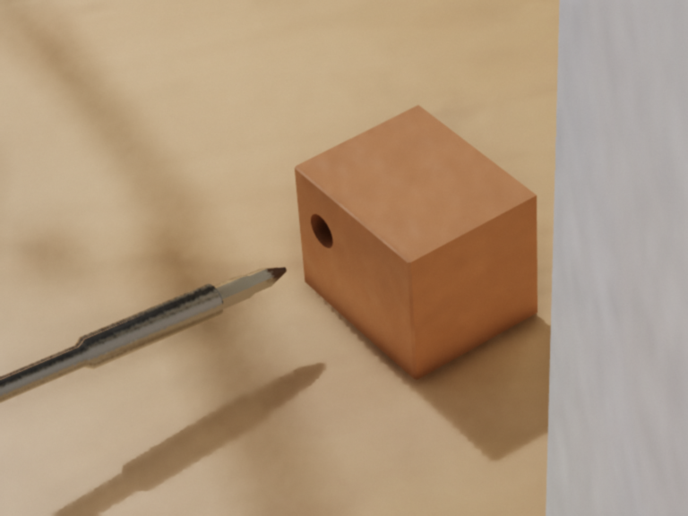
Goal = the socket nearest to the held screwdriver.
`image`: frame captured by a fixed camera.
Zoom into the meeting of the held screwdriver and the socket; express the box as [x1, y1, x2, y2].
[160, 140, 350, 330]
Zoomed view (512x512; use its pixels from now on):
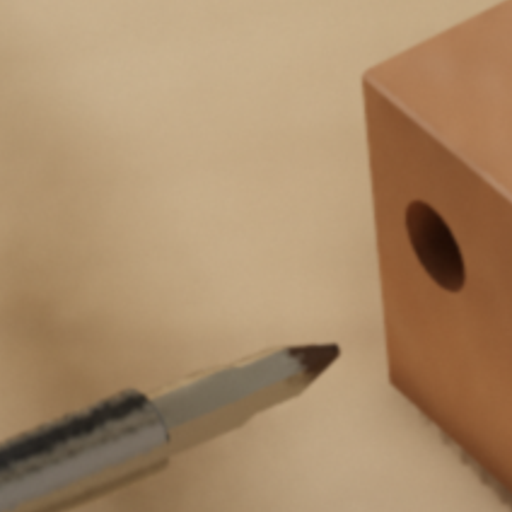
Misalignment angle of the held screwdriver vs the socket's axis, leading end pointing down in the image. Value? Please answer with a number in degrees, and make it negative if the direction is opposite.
4.1
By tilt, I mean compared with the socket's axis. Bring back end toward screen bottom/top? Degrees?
Toward screen bottom, 4.1°
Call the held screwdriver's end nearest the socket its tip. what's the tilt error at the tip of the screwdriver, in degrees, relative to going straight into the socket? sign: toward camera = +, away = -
-3.6°
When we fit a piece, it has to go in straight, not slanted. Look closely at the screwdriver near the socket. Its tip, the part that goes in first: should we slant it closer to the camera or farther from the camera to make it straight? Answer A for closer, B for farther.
A
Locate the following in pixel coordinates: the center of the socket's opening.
(435, 246)
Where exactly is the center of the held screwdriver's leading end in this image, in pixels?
(336, 349)
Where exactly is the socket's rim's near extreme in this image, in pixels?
(453, 236)
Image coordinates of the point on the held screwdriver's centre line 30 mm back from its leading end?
(74, 460)
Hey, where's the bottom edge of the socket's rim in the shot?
(458, 291)
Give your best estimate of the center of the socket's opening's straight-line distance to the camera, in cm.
62.4 cm
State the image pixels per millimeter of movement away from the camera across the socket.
4.2
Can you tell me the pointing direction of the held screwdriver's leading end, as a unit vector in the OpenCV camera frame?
[0.81, -0.35, 0.47]
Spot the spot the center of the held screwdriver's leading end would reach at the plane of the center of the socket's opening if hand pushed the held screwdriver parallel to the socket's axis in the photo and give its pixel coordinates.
(448, 290)
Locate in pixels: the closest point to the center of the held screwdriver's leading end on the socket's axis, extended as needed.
(322, 304)
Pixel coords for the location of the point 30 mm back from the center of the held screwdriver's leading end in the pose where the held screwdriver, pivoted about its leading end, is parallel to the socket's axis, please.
(77, 483)
